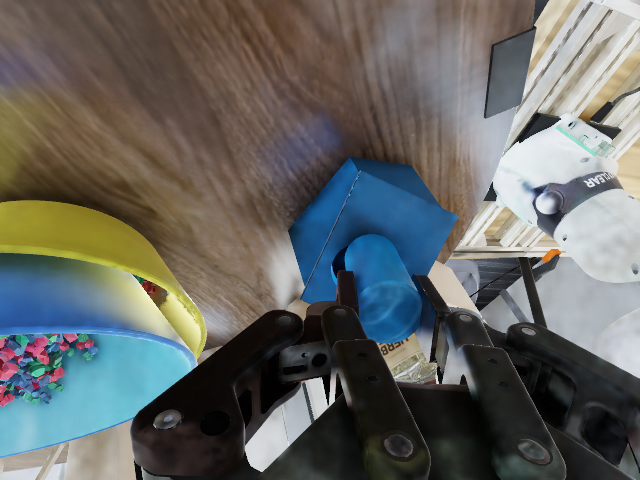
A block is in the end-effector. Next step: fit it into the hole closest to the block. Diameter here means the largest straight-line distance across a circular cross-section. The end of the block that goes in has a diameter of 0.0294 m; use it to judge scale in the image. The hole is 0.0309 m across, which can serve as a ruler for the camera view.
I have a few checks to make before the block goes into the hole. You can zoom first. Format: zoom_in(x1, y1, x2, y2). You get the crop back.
zoom_in(300, 200, 450, 350)
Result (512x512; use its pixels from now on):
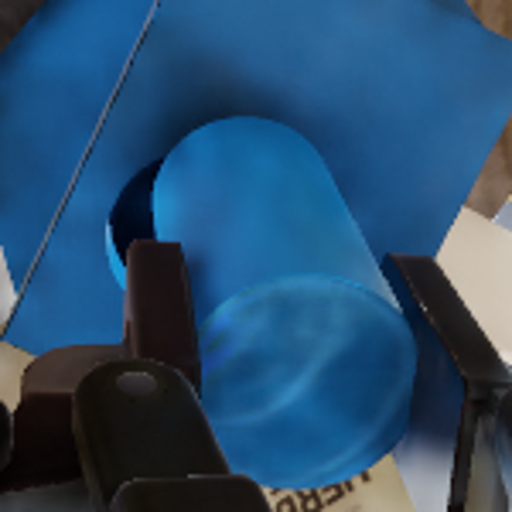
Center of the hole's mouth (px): [197, 239]
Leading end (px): [241, 200]
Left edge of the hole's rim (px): [106, 238]
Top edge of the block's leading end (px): [245, 115]
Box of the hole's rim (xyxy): [106, 150, 288, 327]
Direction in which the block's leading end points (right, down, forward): [0.01, -0.32, 0.95]
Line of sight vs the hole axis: 13 degrees
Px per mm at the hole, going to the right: 5.9
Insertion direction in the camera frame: [0.06, -0.14, 0.99]
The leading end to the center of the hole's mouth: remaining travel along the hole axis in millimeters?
Hard to tell when looking along the axis: about 1 to 23 mm. A side view would help.
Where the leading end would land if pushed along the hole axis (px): [239, 194]
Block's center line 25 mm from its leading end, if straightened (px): [254, 233]
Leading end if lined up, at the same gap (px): [198, 247]
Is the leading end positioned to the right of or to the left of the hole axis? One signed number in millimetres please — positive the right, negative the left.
7
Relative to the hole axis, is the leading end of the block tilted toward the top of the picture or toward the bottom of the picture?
Up
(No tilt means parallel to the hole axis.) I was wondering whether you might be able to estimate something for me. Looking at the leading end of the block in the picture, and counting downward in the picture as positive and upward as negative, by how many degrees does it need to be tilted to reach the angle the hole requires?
+11°
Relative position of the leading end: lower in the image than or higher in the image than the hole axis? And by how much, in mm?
8 mm higher
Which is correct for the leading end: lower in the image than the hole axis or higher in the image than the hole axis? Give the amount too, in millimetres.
8 mm higher
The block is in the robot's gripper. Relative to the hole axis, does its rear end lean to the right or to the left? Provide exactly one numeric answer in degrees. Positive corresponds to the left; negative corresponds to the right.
-3
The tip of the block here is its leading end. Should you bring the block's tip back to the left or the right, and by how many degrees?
The right, 3°
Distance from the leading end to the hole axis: 11 mm
